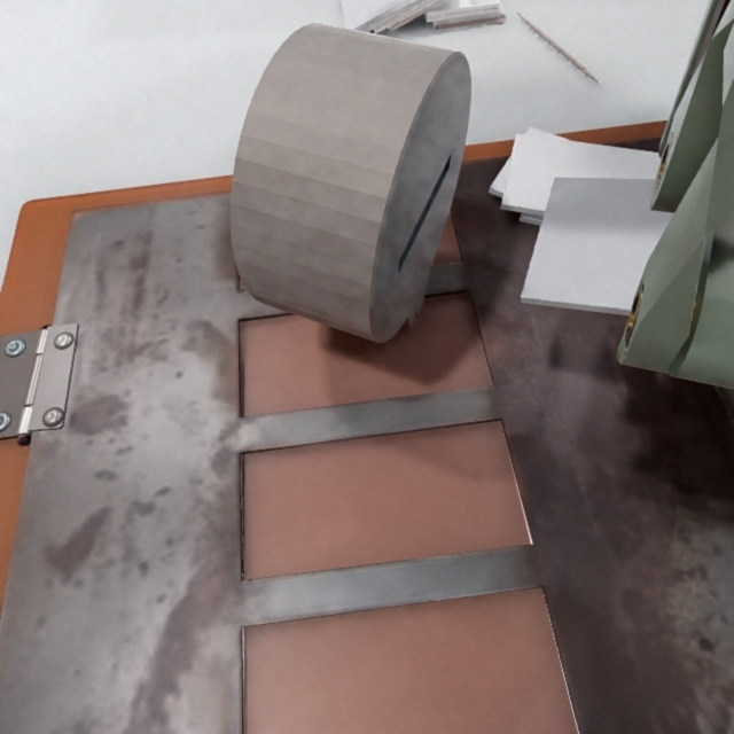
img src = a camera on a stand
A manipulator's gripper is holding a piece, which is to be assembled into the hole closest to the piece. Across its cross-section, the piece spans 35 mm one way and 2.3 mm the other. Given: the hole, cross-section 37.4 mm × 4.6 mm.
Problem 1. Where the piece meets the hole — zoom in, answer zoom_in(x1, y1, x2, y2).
zoom_in(374, 50, 734, 410)
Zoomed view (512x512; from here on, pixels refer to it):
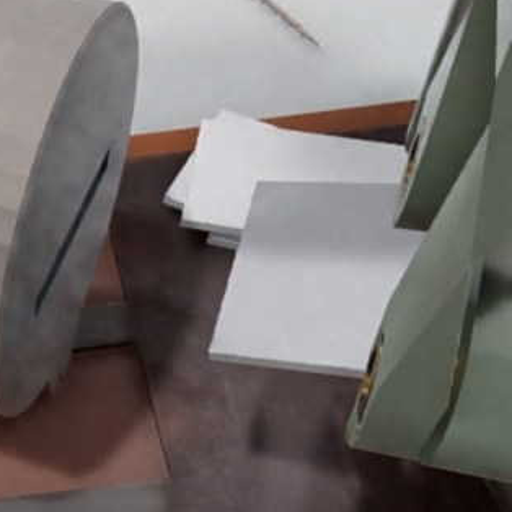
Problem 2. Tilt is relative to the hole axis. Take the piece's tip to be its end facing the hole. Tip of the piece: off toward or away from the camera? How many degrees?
Away, 10°
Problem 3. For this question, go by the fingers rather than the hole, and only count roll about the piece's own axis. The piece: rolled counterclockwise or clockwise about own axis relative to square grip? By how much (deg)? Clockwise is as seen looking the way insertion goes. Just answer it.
1° clockwise
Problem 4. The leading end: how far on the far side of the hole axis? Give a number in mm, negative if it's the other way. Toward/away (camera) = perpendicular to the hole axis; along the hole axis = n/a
-1
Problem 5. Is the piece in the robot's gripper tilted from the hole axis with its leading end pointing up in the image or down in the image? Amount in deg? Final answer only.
11° down
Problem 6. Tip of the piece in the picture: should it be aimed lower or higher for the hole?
higher
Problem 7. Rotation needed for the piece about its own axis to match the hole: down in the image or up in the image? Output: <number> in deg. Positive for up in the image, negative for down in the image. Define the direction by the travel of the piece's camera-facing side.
6
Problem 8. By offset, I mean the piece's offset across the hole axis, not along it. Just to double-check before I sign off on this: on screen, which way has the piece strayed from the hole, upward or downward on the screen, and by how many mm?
Upward, 1 mm
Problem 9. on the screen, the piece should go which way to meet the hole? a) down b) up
a
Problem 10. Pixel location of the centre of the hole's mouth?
(73, 229)
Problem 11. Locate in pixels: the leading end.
(234, 266)
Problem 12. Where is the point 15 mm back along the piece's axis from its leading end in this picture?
(331, 273)
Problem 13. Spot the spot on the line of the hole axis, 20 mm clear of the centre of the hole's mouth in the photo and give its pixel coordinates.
(185, 259)
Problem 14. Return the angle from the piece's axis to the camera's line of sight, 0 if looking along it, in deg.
80
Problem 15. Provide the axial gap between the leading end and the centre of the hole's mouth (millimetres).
28
